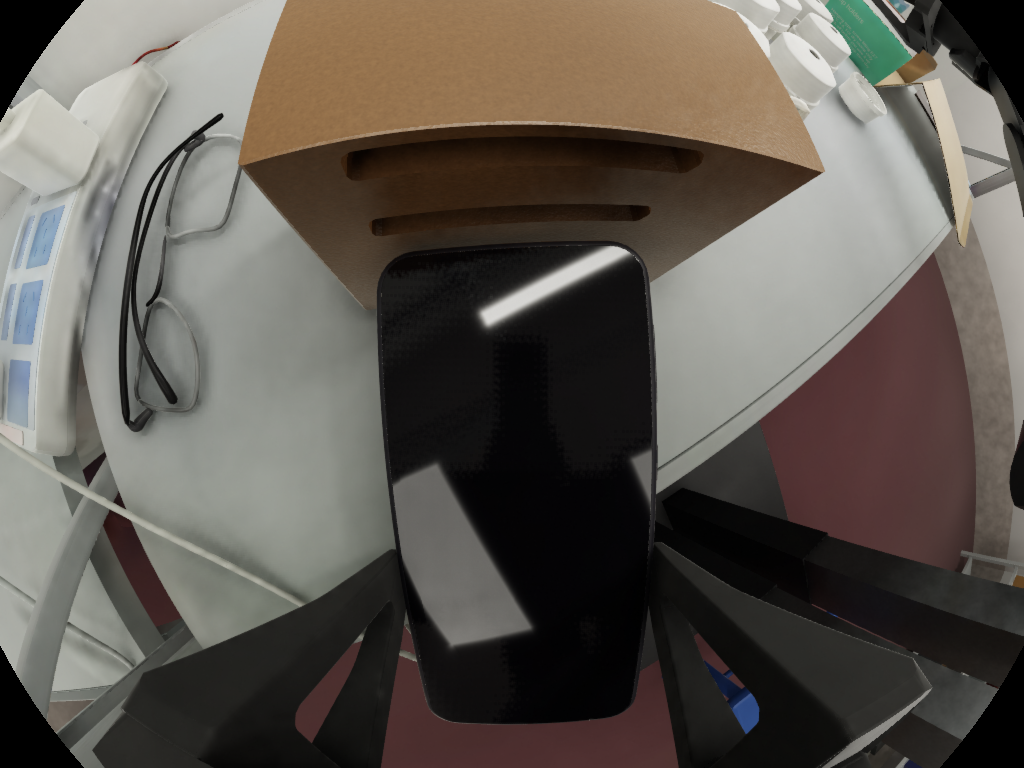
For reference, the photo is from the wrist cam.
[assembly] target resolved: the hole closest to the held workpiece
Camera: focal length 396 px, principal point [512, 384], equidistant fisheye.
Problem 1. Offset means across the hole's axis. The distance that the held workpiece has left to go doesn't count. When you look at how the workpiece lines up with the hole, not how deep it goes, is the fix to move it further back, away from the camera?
No

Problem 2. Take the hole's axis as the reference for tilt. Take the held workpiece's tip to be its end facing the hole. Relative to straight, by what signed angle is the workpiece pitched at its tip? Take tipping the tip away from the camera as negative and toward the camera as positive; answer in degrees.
+4°

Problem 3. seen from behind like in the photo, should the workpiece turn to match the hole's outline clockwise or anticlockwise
clockwise

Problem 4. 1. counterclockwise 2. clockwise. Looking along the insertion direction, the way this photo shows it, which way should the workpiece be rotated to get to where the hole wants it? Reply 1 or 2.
2

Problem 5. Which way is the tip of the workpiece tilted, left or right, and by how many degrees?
Right, 5 degrees

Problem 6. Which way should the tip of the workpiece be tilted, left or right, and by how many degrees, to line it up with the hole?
Left, 5 degrees
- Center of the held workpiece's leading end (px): [511, 245]
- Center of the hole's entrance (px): [518, 214]
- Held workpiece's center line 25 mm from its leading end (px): [515, 344]
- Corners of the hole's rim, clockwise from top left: [366, 220], [657, 206], [641, 221], [373, 237]
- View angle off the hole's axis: 63°
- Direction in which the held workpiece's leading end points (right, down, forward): [-0.04, -1.00, -0.03]
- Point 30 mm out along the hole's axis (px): [536, 337]
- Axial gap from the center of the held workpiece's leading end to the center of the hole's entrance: 5 mm
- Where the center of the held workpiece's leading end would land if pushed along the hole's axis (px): [508, 228]
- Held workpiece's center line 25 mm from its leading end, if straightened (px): [524, 342]
